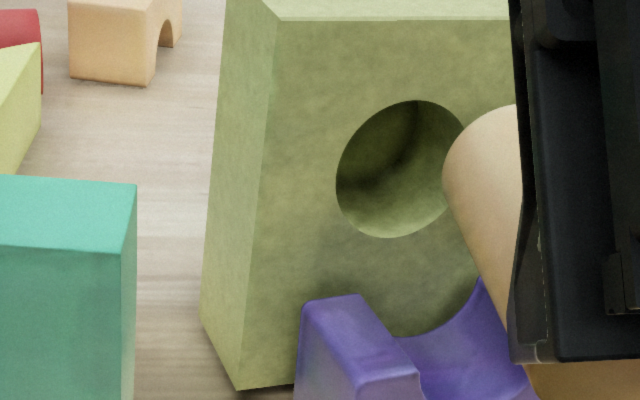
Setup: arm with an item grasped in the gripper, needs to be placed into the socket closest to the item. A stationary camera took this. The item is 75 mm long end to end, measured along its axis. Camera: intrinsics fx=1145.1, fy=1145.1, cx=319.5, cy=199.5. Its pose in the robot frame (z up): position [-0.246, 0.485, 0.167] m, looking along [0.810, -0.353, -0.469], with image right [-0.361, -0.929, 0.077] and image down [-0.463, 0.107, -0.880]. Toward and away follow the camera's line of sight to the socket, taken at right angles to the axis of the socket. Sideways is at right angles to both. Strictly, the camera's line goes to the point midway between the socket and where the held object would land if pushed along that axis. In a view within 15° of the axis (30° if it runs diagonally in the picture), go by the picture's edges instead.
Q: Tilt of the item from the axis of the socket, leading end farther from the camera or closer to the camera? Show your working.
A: If it were straight, the item would be seen about 41° from end-on
It's seen about 39° from end-on
Its tail end leans 41 - 39 = 2° closer to the camera, so its leading end points farther from the camera
Final answer: farther
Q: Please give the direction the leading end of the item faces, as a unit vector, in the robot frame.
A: [0.98, -0.18, 0.12]
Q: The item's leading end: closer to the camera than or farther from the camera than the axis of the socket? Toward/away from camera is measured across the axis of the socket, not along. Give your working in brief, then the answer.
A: Leading end at [507, 165], socket at [403, 171]
Gap along the axis ≈ 14.3 mm
Pushed straight in, it lands at [483, 143]
Its miss has a component of 37.9 px farther from the camera
Scale that way ≈ 2.78 px/mm
Offset = 37.9 / 2.78 = 13.6 mm
Final answer: farther
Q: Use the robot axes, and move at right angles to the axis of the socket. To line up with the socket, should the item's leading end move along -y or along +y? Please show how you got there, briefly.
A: Move down in the image ≈ 21.2 mm, along [0.00, 0.68, -0.73]
Move farther from the camera ≈ -13.6 mm, along [0.00, -0.73, -0.68]
y: 21.2 × 0.68 + -13.6 × -0.73 = 24.3 mm
Final answer: +y
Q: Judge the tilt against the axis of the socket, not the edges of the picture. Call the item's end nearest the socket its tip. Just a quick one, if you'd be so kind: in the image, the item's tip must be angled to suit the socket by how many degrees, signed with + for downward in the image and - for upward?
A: +12°
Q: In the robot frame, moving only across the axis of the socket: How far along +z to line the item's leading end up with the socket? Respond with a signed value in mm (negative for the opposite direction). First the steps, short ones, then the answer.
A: Move down in the image ≈ 21.2 mm, along [0.00, 0.68, -0.73]
Move farther from the camera ≈ -13.6 mm, along [0.00, -0.73, -0.68]
z: 21.2 × -0.73 + -13.6 × -0.68 = -6.2 mm
Final answer: -6.2
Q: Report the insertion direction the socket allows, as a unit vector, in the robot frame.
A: [1.00, 0.00, 0.00]
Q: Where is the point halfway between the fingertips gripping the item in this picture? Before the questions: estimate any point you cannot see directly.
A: [585, 331]
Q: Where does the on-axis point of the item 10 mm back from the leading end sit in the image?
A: [519, 186]
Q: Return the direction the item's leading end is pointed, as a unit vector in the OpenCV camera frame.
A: [-0.17, -0.58, 0.80]
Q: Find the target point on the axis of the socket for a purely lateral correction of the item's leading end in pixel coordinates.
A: [425, 194]
